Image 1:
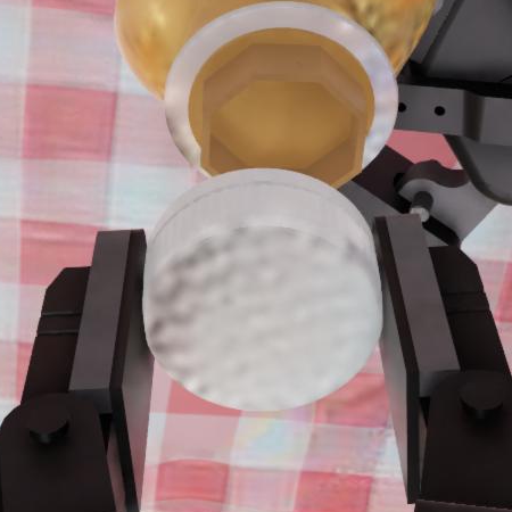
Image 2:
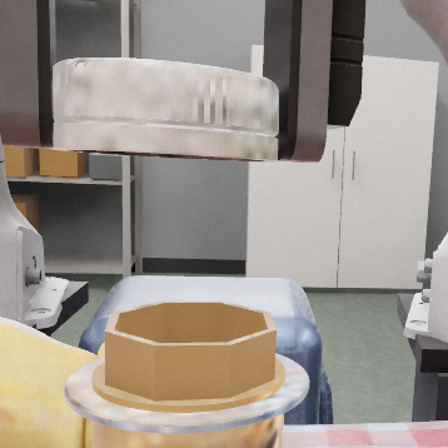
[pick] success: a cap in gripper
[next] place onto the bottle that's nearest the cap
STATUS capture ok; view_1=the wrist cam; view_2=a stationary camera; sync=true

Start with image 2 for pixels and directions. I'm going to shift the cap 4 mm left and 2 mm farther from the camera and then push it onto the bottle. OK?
No. That move goes the wrong way. Swing the cap's tail end 6 degrees closer to the camera, pivoting on its leading end. Move the cap 4 mm right and 2 mm farther from the camera. Then guide it straight on.
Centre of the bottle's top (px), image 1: x=282, y=142
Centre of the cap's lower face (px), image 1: x=261, y=266
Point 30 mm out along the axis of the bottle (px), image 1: x=288, y=259
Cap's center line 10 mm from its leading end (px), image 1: x=262, y=307
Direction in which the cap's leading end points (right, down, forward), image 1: [-0.01, -0.44, 0.90]
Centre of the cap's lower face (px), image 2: x=169, y=155
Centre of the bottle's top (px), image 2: x=193, y=320
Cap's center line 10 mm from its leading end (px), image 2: x=169, y=95
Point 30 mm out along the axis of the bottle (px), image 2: x=195, y=152
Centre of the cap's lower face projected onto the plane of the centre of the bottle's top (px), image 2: x=168, y=324
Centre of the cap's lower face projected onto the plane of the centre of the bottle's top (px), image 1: x=258, y=151
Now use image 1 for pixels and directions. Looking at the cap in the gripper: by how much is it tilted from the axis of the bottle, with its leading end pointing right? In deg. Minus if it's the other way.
-1
